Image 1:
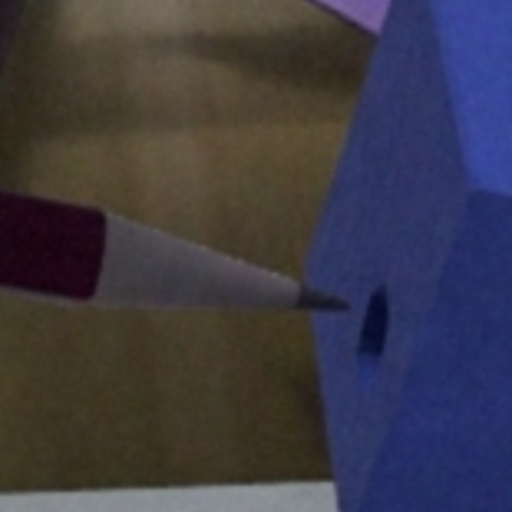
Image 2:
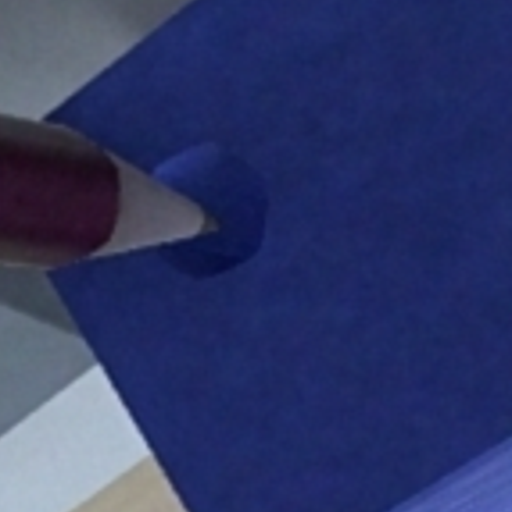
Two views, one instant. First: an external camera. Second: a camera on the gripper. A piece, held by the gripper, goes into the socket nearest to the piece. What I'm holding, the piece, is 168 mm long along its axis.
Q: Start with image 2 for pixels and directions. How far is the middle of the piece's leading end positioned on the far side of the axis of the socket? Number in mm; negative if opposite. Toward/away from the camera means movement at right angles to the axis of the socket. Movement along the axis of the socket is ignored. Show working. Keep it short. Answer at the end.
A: Image 2: leading end at [215, 223], socket at [204, 211]
Image 1: leading end at [347, 306], socket at [372, 338]
Let g be the gap along the axis, d the offset away from image 2's camera, and s the offset downward in image 2
s ≈ 0.6 mm
In image 2 it looks -0.9 mm out along the axis: 0.42 g + 0.91 d = -0.9
In image 1 it looks 2.4 mm out along the axis: 0.97 g - 0.04 d - 0.23 s = 2.4
Solving: g = 2.5 mm, d = -2.2 mm
So: -2.2
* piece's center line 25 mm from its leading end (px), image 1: [45, 249]
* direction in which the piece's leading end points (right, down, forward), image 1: [0.92, 0.17, 0.36]
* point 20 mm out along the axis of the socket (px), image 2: [63, 178]
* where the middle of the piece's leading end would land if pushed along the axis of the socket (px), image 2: [231, 227]
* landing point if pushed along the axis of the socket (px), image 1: [378, 311]
